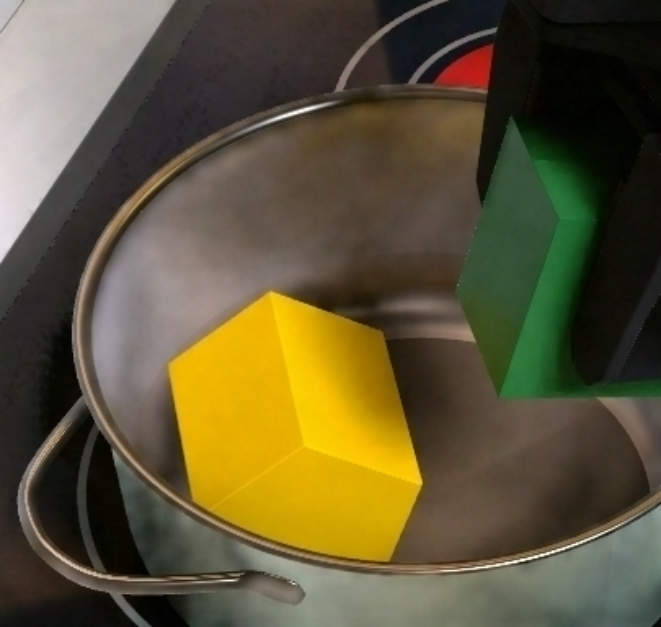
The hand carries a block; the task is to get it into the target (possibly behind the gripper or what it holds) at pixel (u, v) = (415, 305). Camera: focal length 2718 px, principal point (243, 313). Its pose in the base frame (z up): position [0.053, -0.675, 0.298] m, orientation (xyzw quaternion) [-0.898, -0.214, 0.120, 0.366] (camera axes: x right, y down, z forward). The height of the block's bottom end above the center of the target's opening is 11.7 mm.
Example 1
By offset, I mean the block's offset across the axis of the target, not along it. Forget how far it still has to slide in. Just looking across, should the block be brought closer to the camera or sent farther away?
farther away
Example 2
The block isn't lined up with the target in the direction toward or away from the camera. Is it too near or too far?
Too near
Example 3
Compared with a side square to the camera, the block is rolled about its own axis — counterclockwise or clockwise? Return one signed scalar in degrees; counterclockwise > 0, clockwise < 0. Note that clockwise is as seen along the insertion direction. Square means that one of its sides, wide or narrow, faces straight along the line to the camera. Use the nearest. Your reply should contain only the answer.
30
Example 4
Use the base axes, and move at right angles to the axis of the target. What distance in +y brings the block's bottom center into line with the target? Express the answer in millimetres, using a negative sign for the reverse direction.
7.1
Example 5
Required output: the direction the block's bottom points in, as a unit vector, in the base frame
[-0.18, -0.19, -0.97]
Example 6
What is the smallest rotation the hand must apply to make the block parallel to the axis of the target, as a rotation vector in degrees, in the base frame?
[11, -10, 0]
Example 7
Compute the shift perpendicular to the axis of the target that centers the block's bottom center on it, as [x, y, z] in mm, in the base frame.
[-34.3, 7.1, 0.0]
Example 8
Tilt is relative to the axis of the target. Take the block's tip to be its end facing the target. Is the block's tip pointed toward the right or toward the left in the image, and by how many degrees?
Toward the left, 14°
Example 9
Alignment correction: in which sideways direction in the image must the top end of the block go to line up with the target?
Left
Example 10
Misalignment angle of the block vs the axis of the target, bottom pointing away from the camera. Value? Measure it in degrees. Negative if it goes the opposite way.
-6
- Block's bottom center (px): (583, 344)
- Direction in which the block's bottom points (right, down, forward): [-0.19, 0.75, 0.63]
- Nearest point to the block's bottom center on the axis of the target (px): (414, 257)
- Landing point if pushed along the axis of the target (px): (581, 392)
